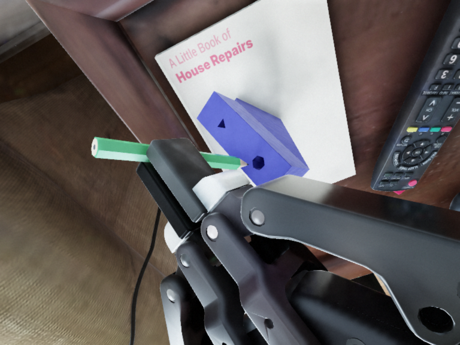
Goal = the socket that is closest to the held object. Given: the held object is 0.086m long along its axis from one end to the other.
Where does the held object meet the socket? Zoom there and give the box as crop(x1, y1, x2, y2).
crop(190, 120, 290, 220)
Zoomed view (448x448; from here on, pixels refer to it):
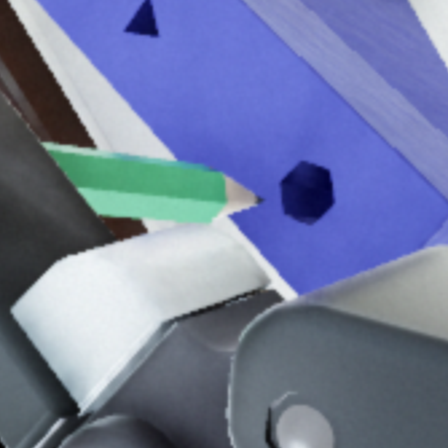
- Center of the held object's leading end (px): (263, 200)
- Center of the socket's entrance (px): (306, 192)
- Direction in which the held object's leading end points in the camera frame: [0.70, 0.05, 0.71]
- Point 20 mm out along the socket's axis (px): (223, 180)
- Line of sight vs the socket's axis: 30°
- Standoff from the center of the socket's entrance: 1.4 mm
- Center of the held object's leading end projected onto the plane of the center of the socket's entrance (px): (268, 201)
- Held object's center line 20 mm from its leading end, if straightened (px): (175, 189)
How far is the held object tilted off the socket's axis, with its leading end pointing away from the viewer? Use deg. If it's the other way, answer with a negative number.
-8
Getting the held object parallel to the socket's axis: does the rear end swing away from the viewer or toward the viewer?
Toward
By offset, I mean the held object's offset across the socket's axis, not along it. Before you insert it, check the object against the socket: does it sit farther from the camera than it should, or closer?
Farther
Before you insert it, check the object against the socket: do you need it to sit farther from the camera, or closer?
Closer
